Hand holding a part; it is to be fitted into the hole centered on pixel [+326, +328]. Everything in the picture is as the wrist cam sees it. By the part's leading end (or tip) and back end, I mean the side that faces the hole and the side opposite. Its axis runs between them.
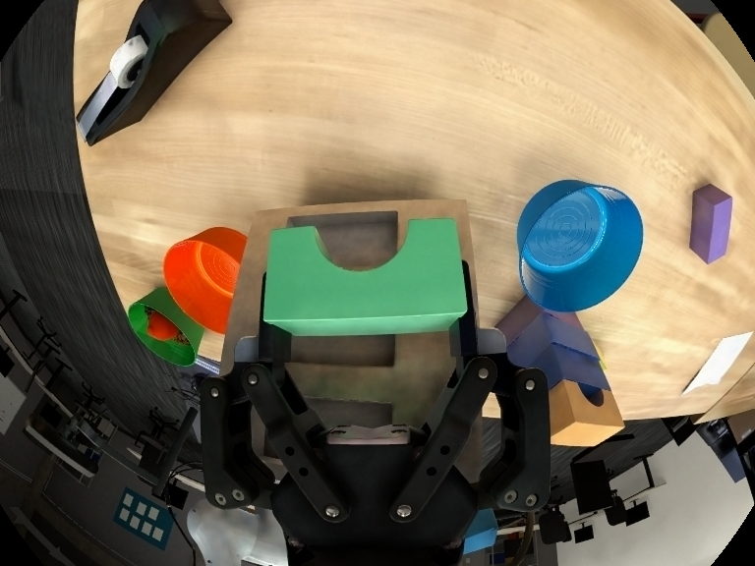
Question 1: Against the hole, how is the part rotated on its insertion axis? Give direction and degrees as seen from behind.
Anticlockwise 4°
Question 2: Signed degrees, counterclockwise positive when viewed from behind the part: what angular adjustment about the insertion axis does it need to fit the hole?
-4
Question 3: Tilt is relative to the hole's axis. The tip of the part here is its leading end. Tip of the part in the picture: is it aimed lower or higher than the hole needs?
higher
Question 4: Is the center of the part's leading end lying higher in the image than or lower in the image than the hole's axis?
Higher
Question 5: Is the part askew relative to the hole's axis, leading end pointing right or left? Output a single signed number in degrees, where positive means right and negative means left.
-3
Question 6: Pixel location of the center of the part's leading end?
[369, 295]
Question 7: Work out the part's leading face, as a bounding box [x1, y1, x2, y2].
[294, 254, 450, 336]
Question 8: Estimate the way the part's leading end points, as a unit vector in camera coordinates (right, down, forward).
[0.08, 0.31, 0.95]
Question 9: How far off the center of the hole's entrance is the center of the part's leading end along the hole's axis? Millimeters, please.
22.3 mm
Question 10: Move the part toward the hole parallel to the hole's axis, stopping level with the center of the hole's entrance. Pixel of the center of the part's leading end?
[375, 310]
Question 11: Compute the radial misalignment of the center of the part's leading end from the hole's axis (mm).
29.4 mm
